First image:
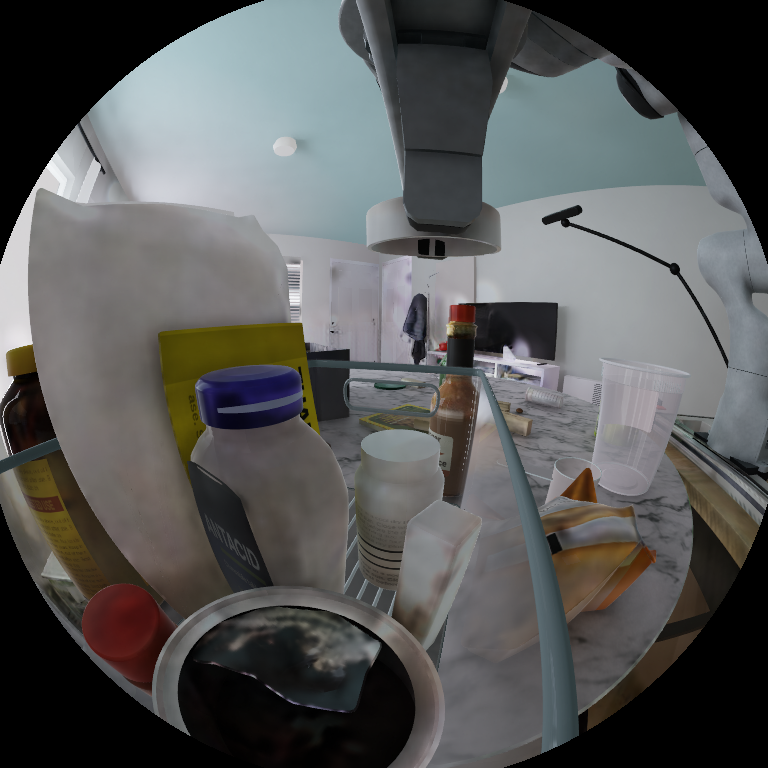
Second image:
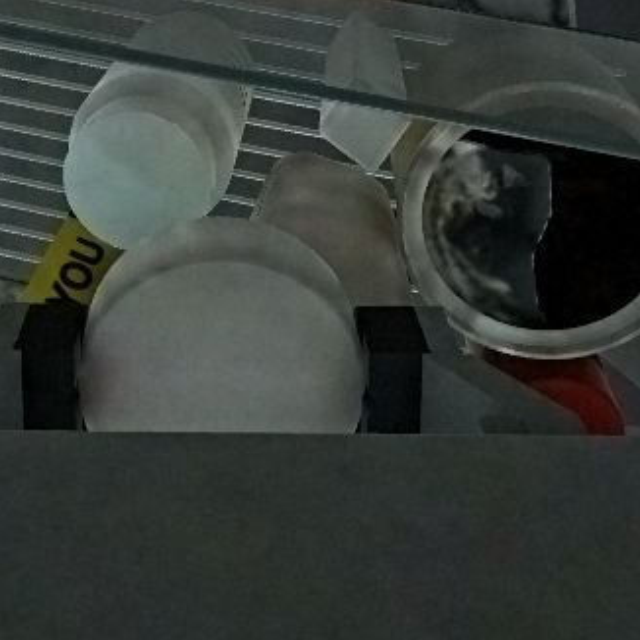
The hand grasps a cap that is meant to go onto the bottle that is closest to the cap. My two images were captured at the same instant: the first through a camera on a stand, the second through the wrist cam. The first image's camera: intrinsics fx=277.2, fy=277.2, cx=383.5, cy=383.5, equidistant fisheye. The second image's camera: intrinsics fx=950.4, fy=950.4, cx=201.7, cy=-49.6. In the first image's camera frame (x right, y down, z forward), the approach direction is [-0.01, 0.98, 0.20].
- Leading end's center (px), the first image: (434, 248)
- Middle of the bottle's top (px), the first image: (400, 443)
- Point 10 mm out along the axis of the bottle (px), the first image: (401, 425)
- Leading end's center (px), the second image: (220, 339)
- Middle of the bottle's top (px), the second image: (135, 182)
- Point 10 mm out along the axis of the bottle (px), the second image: (127, 198)
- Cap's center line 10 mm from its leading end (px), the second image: (221, 376)
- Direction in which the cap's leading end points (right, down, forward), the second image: [0.01, -0.20, 0.98]
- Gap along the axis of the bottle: 87 mm
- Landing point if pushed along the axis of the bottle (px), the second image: (261, 145)
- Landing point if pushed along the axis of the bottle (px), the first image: (425, 478)
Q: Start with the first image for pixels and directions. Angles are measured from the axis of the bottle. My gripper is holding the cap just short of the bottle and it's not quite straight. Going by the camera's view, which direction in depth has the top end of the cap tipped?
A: Toward the camera
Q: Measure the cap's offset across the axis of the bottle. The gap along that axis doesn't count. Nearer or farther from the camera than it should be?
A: nearer
